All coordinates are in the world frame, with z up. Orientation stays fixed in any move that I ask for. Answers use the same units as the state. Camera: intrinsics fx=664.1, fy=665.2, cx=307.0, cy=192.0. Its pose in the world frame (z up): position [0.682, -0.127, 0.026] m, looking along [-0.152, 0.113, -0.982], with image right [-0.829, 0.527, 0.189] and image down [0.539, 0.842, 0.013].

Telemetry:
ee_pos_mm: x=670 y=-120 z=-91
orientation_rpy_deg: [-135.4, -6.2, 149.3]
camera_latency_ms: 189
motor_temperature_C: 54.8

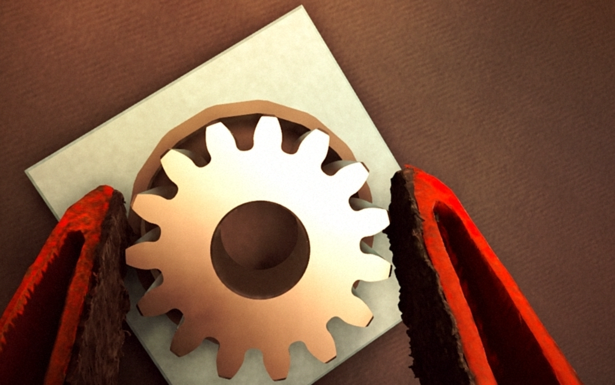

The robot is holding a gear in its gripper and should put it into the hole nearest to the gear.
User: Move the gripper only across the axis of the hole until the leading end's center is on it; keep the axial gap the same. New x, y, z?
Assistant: x=670 y=-121 z=-91
